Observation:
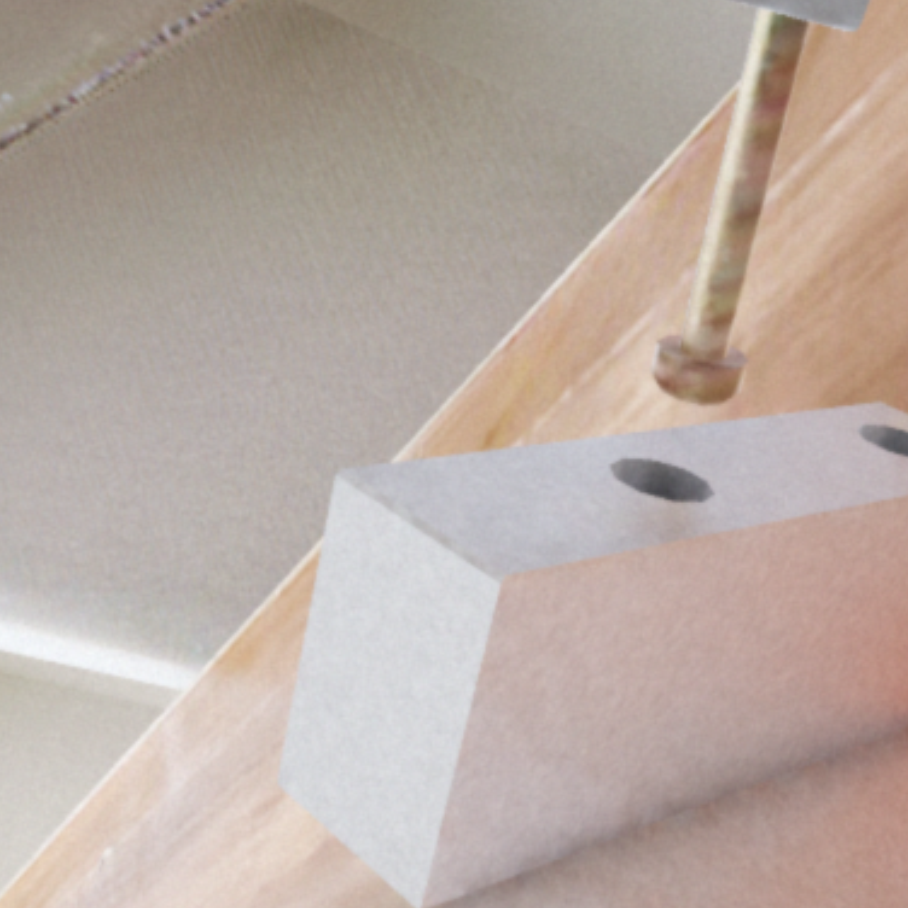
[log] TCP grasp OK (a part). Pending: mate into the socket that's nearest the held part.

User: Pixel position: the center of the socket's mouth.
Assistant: [661, 479]

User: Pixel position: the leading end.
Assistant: [693, 390]

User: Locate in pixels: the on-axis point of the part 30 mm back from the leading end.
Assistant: [771, 69]

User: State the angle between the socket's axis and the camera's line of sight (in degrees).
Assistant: 71 degrees

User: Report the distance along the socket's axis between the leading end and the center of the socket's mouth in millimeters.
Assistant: 9 mm

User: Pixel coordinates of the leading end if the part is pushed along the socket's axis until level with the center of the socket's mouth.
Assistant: [668, 475]

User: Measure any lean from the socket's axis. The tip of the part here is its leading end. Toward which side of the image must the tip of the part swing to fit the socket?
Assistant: Left

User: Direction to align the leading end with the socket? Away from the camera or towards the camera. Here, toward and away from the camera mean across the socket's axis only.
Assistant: Towards

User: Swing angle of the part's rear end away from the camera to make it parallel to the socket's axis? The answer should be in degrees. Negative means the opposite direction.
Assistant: 4
